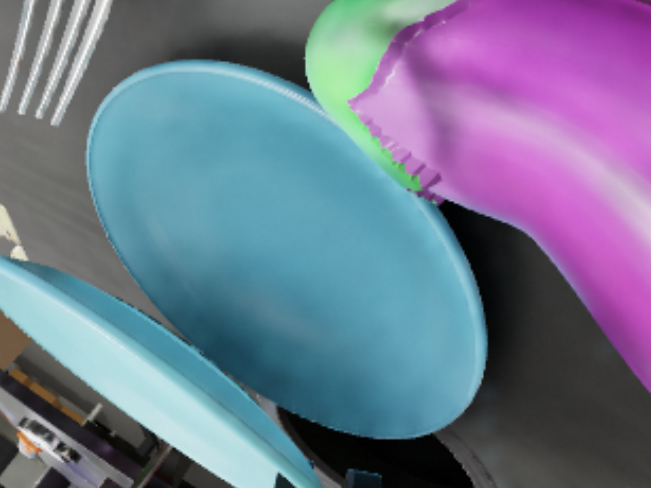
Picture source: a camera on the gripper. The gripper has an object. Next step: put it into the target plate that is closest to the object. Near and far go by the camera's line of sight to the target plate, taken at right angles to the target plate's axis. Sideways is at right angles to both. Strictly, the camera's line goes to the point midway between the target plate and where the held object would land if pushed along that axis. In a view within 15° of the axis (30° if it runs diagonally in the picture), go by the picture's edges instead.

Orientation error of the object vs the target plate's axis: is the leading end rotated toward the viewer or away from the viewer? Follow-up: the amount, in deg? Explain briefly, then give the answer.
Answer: If it were straight, the object would be seen about 70° from end-on
It's seen about 80° from end-on
Its tail end leans 80 - 70 = 10° away from the viewer, so its leading end points toward the viewer
=> Toward, 10°

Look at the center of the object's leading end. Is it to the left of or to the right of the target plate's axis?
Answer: Left

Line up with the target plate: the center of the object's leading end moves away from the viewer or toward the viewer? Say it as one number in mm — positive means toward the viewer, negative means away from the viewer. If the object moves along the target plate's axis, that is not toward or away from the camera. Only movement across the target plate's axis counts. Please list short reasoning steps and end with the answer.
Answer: Leading end at (174, 363), target plate at (256, 279)
Gap along the axis ≈ 20.1 mm
Pushed straight in, it lands at (229, 301)
Its miss has a component of 34.6 px away from the viewer
Scale that way ≈ 2.22 px/mm
Offset = 34.6 / 2.22 = 15.6 mm
=> 15.6
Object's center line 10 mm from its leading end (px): (147, 400)
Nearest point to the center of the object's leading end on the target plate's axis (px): (196, 346)
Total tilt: 10°
